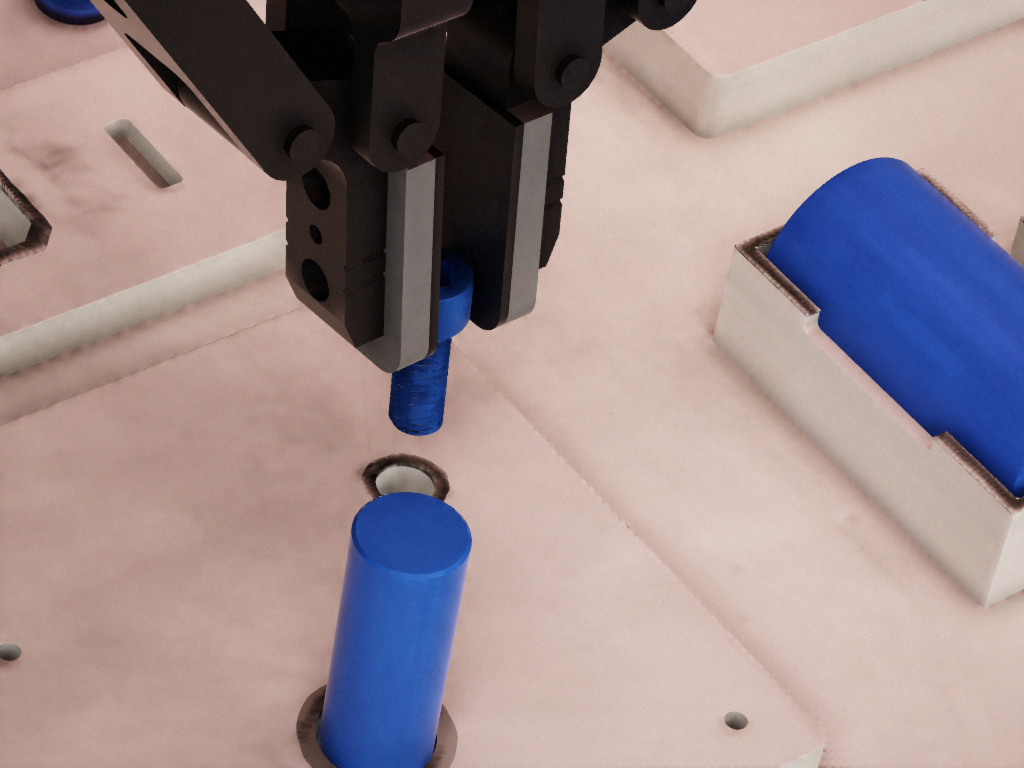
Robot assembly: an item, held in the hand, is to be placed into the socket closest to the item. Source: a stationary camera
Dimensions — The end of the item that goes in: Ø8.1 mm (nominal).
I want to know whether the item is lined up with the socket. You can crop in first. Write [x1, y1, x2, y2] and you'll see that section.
[280, 310, 480, 510]
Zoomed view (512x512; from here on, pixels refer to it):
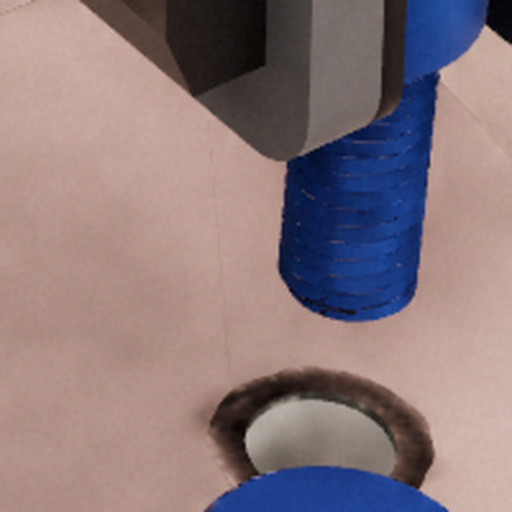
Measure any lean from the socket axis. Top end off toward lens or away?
away
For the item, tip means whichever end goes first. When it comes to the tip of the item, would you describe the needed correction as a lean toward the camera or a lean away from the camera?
Away
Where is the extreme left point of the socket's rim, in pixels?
(245, 432)
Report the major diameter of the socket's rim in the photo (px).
153 px
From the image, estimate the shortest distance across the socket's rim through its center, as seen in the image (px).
108 px
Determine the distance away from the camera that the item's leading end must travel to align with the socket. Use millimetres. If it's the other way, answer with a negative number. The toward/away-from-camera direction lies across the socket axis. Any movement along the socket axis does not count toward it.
-7.2
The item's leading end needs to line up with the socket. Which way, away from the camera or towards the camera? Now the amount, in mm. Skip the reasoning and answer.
Towards, 7.2 mm
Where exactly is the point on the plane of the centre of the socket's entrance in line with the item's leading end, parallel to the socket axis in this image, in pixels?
(333, 358)
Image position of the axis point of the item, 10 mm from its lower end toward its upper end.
(359, 145)
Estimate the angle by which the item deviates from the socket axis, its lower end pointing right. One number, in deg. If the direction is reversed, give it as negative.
3
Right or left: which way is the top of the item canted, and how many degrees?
Left, 3 degrees
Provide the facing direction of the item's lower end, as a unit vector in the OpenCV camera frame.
[-0.09, 0.75, 0.65]
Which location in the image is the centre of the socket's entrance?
(321, 445)
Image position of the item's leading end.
(347, 276)
